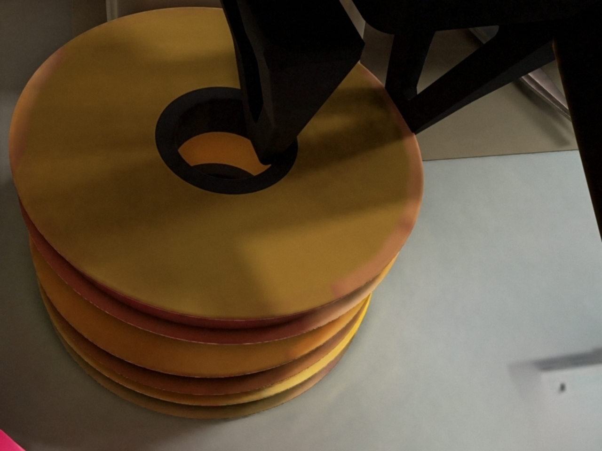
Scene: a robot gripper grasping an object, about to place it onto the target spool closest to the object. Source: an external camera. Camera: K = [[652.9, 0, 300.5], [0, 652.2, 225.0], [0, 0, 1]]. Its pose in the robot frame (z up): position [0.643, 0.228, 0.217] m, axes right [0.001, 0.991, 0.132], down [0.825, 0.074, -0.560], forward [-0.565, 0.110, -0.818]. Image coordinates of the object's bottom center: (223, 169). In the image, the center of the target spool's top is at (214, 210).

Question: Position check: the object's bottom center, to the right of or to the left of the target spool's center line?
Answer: Right
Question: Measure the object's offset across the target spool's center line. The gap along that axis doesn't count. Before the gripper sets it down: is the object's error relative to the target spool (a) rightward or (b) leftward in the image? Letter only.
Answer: a
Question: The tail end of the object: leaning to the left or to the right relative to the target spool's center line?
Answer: Right
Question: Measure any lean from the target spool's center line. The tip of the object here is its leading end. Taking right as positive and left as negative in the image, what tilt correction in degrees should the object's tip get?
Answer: 3.1°
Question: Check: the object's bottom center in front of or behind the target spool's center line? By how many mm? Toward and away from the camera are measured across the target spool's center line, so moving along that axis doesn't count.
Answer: In front, 0.5 mm
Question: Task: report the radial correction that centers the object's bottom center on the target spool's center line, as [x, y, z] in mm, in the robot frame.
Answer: [-0.5, -2.1, 0.0]
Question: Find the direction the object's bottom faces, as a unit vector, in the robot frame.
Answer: [0.01, -0.05, -1.00]
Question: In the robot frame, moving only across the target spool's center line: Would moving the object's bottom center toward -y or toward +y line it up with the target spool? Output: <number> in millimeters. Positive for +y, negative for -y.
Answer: -2.1
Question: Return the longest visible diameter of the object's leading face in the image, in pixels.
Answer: 392 px
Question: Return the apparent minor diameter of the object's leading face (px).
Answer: 299 px
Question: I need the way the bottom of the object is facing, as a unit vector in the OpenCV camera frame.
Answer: [-0.19, 0.56, 0.81]
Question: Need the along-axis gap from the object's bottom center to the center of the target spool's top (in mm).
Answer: 23.1 mm
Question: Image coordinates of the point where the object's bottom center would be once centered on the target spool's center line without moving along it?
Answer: (216, 168)
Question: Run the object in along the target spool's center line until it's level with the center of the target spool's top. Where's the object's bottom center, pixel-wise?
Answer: (220, 211)
